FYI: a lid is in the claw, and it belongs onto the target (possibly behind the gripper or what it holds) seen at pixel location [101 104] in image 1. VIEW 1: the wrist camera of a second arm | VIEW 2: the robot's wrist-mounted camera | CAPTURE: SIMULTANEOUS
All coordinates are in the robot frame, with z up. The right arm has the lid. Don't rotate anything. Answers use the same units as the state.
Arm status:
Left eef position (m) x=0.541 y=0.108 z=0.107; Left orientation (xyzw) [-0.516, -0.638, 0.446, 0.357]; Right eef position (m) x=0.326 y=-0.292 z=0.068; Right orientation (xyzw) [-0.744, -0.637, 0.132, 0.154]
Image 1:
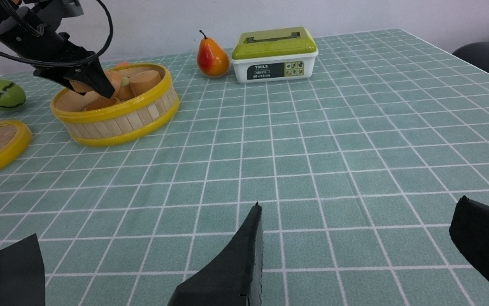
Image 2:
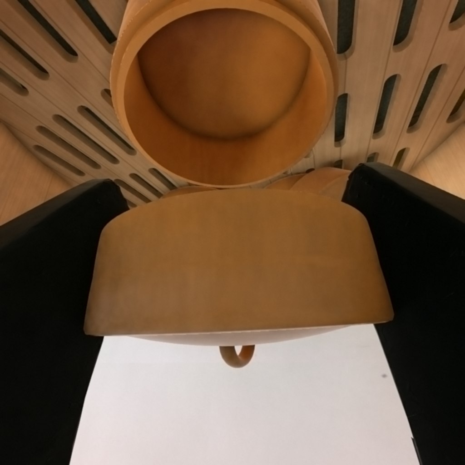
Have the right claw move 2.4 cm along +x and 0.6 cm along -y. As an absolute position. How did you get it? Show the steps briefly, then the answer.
Now at x=0.326 y=-0.292 z=0.068
Move by x=0.024 y=-0.006 z=0.000
x: 0.326 + 0.024 = 0.350
y: -0.292 - 0.006 = -0.298
z: 0.068 + 0.000 = 0.068
Answer: x=0.350 y=-0.298 z=0.068

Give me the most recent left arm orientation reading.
[-0.516, -0.638, 0.446, 0.357]
